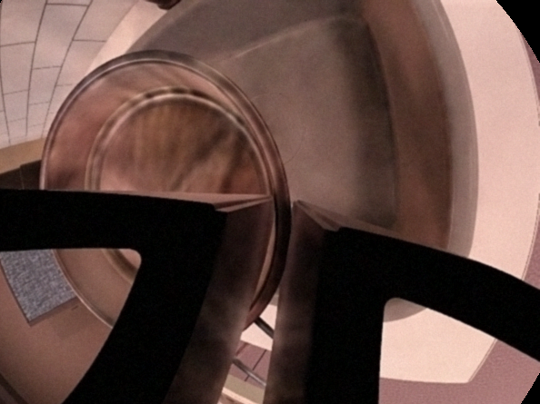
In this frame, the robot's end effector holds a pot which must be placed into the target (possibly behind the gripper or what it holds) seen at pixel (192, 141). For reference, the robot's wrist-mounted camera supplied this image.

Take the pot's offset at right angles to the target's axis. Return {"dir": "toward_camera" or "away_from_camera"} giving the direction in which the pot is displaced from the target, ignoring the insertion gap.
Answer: {"dir": "toward_camera"}

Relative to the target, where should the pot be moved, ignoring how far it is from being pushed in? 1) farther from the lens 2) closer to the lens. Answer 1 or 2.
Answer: 1

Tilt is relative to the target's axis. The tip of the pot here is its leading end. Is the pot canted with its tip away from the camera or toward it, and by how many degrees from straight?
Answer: Tip away from the camera, 24°

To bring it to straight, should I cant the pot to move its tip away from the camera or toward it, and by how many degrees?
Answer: Tip toward the camera, 24°

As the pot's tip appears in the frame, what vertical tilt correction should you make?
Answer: Tip tilted up

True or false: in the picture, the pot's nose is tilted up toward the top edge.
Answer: False

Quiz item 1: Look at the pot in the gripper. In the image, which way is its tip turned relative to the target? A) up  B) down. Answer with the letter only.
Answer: B

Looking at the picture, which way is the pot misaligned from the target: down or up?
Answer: Down

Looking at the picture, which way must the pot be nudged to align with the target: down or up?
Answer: Up
